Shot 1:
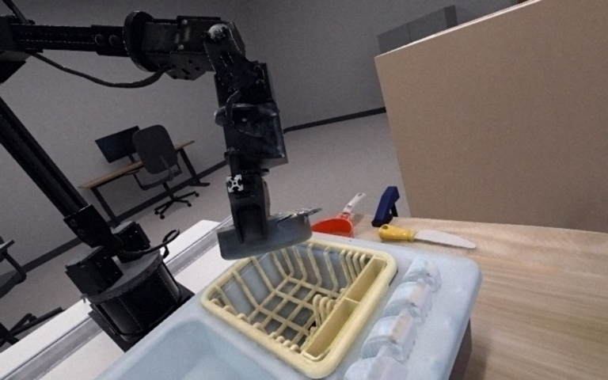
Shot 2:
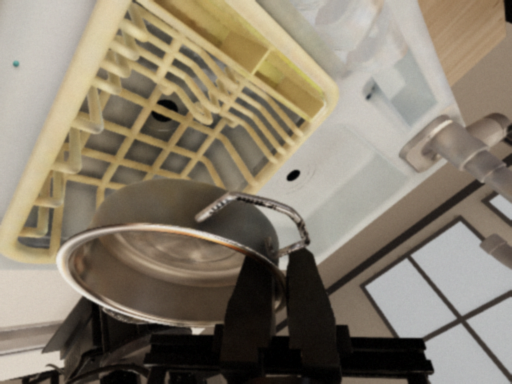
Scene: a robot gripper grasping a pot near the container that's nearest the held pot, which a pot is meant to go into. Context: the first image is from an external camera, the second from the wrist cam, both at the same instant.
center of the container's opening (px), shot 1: (289, 277)
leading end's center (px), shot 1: (269, 248)
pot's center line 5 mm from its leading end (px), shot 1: (268, 243)
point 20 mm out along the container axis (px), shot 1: (282, 262)
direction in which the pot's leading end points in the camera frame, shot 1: [0.24, 0.97, -0.10]
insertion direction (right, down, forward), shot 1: [0.33, 0.88, 0.35]
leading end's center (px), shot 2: (192, 235)
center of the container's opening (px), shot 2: (179, 175)
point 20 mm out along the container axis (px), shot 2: (188, 200)
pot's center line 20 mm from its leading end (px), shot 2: (183, 270)
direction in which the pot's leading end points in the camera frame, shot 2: [0.05, -0.73, 0.68]
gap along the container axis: 36.9 mm
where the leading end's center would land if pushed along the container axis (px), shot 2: (175, 186)
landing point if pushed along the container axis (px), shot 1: (282, 277)

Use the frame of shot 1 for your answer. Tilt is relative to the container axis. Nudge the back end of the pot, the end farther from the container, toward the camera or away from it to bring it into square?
Toward the camera

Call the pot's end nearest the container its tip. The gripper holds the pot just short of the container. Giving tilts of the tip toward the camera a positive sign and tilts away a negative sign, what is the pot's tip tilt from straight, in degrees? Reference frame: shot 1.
+24°

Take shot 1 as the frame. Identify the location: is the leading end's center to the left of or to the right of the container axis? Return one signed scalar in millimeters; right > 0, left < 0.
-6.2

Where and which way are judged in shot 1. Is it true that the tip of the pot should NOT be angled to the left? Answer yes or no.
yes

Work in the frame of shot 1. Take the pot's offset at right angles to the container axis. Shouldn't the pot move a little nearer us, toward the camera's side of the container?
Yes

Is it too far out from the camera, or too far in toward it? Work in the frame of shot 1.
Too far out from the camera, 6.1 mm.

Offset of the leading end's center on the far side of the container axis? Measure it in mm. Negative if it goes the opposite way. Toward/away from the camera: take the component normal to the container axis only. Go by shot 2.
7.6

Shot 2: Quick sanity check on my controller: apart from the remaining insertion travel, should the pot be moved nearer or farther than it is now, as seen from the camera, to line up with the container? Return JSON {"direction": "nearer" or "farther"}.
{"direction": "nearer"}
